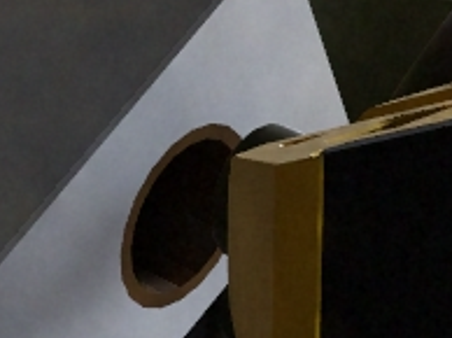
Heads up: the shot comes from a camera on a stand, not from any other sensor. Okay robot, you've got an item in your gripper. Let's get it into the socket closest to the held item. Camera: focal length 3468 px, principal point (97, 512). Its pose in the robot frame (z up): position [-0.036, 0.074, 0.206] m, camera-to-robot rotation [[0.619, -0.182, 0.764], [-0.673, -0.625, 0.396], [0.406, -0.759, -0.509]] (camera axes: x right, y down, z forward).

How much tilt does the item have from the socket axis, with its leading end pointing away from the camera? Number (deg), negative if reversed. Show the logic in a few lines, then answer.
If it were straight, the item would be seen about 59° from end-on
It's seen about 56° from end-on
Its tail end leans 59 - 56 = 3° closer to the camera, so its leading end points farther from the camera
Answer: 3
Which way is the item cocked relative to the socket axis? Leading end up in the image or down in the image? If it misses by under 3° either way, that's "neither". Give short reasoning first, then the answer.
Leading end at (254, 190)
10 mm back along its center line: (335, 221)
If it were straight, that would be at (334, 230)
The difference has a component of 7.8 px up in the image
At about 10.52 px/mm, that's 7.8 / 10.52 = 0.7 mm
Its tail end leans asin(0.7 / 10) = 4° that way, so its leading end points down in the image
Answer: Down
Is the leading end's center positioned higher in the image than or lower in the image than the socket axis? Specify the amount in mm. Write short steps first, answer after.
Leading end at (254, 190), socket at (185, 216)
Gap along the axis ≈ 5.4 mm
Pushed straight in, it lands at (211, 170)
Its miss has a component of 53.1 px up in the image
Scale that way ≈ 10.26 px/mm
Offset = 53.1 / 10.26 = 5.2 mm
Answer: 5.2 mm higher
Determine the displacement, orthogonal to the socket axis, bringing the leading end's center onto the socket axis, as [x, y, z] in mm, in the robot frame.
[-2.3, -1.1, -4.5]
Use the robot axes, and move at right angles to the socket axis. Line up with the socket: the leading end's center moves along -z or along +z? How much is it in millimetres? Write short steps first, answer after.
Move down in the image ≈ 5.2 mm, along [-0.36, -0.23, -0.90]
Move farther from the camera ≈ -0.5 mm, along [0.93, -0.09, -0.35]
z: 5.2 × -0.9 + -0.5 × -0.35 = -4.5 mm
Answer: 4.5 mm -z
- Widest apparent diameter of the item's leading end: 143 px
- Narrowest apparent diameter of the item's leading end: 79 px
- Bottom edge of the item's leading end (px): (226, 257)
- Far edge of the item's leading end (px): (289, 208)
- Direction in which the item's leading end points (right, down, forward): [-0.75, -0.34, 0.56]
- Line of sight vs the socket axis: 58°
